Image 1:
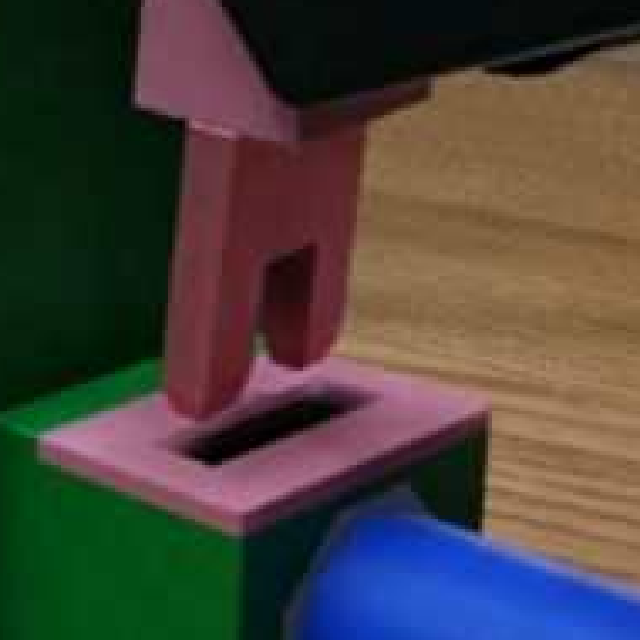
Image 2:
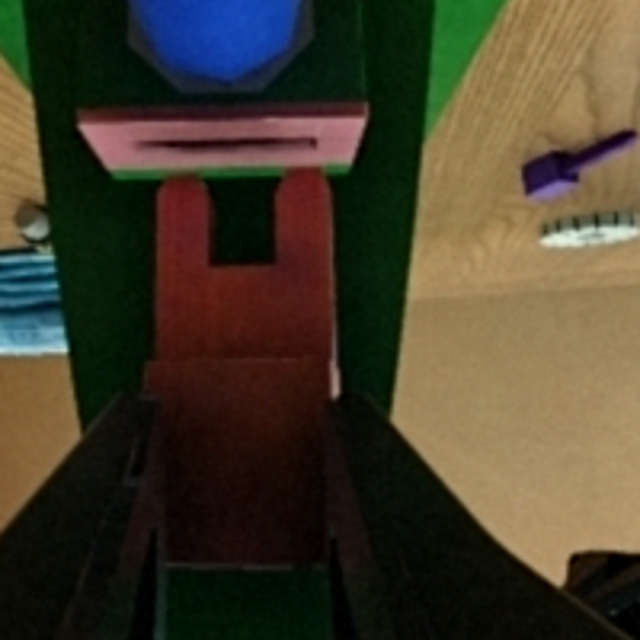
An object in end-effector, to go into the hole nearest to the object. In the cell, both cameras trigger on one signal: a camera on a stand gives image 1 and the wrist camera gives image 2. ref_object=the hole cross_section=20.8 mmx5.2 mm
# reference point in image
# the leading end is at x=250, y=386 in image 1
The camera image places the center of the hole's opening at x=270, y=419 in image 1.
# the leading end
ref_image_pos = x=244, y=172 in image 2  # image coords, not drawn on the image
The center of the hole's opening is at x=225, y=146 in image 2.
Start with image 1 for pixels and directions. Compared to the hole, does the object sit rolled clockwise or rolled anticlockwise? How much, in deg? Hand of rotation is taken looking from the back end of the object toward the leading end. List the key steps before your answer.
Across its leading end, its midline runs from x=230, y=379 to x=271, y=393
Matched to the hole, that would run from x=232, y=378 to x=269, y=394
So it's rolled about 7° anticlockwise
Answer: Anticlockwise, 7°
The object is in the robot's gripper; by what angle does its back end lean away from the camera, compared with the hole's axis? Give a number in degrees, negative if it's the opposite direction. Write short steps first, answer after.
Leading end at x=250, y=386
20 mm back along its center line: x=279, y=142
If it were straight, that would be at x=261, y=137
The difference has a component of 2.8 px nearer to the camera
At about 3.17 px/mm, that's 2.8 / 3.17 = 0.9 mm
Its back end leans asin(0.9 / 20) = 3° that way, so its leading end points further from the camera
Answer: -3
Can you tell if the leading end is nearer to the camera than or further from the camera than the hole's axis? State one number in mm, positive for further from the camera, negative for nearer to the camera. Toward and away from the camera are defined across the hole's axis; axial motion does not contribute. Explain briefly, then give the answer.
Image 1: leading end at x=250, y=386, hole at x=270, y=419
Image 2: leading end at x=244, y=172, hole at x=225, y=146
Let g be the gap along the axis, d the offset away from image 1's camera, and s the offset to the right in image 1
s ≈ -1.6 mm
In image 1 it looks 2.5 mm out along the axis: 0.93 g + 0.36 d = 2.5
In image 2 it looks 2.2 mm across the axis (right is positive): -0.77 d - 0.64 s = 2.2
Solving: g = 3.3 mm, d = -1.5 mm
Answer: -1.5
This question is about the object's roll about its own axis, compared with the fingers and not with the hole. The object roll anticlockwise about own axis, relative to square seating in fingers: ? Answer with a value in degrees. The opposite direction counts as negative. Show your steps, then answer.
Across its leading end, its midline runs from x=230, y=379 to x=271, y=393
Square in the fingers, that would run from x=232, y=378 to x=269, y=394
So it's rolled about 9° anticlockwise
Answer: 9
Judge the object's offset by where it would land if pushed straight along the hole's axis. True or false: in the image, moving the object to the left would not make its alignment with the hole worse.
False
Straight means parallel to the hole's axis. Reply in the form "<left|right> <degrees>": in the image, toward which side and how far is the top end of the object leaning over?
right 4
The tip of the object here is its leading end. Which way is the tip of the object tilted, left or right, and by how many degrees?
Left, 4 degrees
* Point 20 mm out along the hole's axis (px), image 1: x=281, y=174
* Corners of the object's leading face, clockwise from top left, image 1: x=161, y=413, x=293, y=347, x=334, y=360, x=203, y=429
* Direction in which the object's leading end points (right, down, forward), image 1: [-0.06, 0.95, 0.31]
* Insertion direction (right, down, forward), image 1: [0.00, 0.97, 0.26]
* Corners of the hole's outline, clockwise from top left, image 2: x=135, y=142, x=314, y=137, x=312, y=150, x=141, y=154
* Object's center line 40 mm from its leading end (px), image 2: x=247, y=517
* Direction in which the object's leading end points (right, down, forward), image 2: [0.00, -0.93, 0.36]
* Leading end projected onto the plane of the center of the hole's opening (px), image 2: x=243, y=146
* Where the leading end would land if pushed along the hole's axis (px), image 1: x=249, y=424
